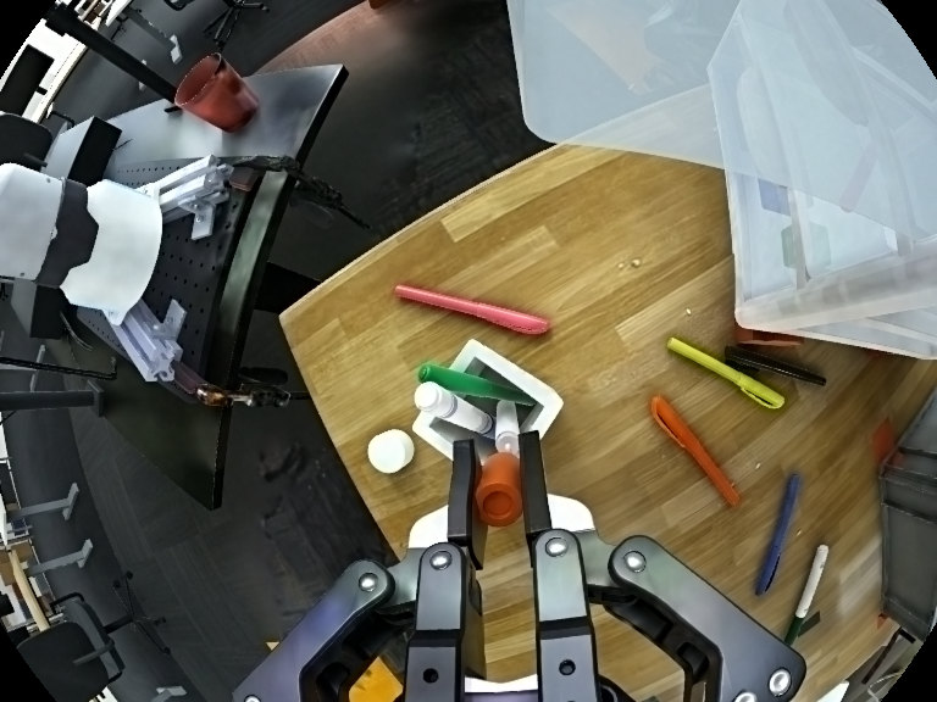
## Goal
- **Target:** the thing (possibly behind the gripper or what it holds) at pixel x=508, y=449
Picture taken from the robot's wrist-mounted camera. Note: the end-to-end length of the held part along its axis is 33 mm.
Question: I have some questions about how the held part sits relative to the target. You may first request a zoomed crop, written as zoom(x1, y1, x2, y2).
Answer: zoom(440, 410, 570, 540)
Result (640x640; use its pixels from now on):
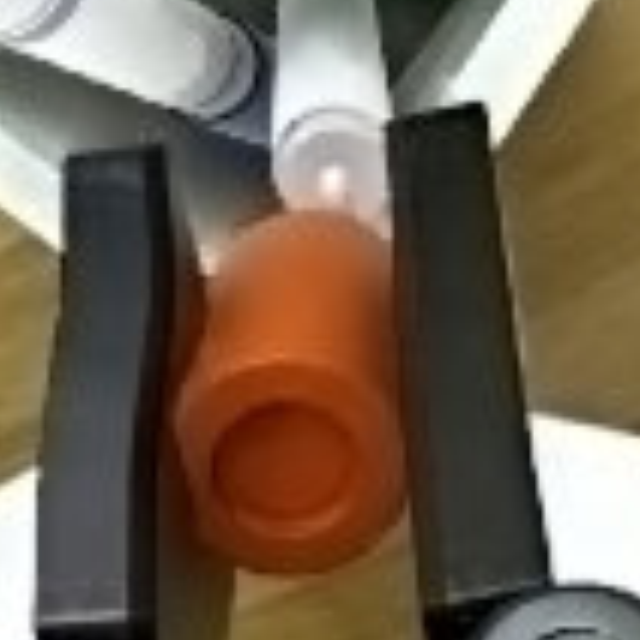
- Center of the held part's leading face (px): (310, 308)
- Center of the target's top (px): (334, 194)
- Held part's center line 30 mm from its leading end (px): (288, 453)
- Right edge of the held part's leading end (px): (417, 309)
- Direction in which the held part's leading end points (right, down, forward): [0.13, 0.03, 0.99]
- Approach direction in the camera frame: [0.17, 0.05, 0.98]
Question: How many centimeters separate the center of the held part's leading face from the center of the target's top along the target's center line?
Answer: Can't tell exactly when looking along the axis: probably 5.50 to 7.60 cm. A look from the side would help.
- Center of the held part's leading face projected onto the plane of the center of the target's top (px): (353, 157)
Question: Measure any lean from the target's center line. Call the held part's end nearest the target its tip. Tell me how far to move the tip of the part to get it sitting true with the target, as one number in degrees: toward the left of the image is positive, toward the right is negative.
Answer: -2°
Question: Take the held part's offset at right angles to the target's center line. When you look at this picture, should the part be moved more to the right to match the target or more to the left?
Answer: left
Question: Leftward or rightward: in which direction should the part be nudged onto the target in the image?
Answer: Leftward
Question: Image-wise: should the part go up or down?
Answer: Down
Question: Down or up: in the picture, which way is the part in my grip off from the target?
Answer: up
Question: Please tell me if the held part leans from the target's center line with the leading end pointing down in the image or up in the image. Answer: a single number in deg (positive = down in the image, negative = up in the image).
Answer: -1
